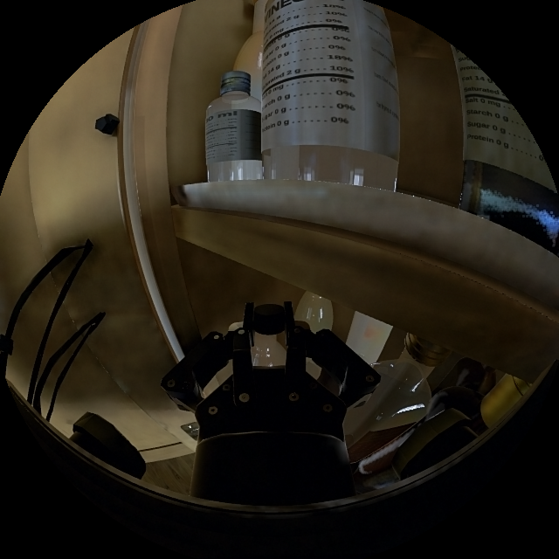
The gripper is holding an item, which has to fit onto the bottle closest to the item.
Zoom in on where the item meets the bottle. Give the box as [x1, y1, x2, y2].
[230, 280, 330, 380]
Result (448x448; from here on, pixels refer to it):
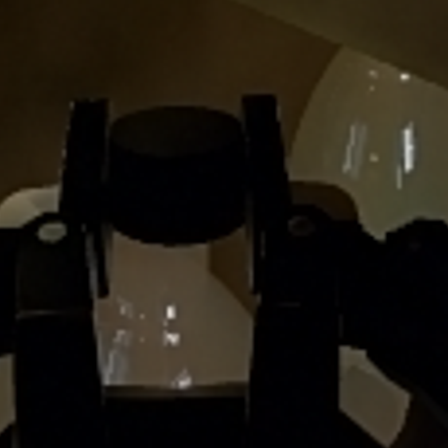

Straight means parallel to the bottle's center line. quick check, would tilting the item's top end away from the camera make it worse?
yes

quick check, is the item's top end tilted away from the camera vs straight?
yes

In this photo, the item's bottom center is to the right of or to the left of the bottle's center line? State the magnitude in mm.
6.3 mm right

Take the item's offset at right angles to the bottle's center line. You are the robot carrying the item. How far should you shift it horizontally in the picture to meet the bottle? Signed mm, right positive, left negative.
-6.3 mm
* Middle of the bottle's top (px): (149, 231)
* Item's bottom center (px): (178, 212)
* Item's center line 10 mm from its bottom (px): (176, 169)
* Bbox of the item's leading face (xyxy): [107, 183, 249, 247]
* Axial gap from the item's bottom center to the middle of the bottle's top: 5.0 mm
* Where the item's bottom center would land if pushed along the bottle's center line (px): (178, 230)
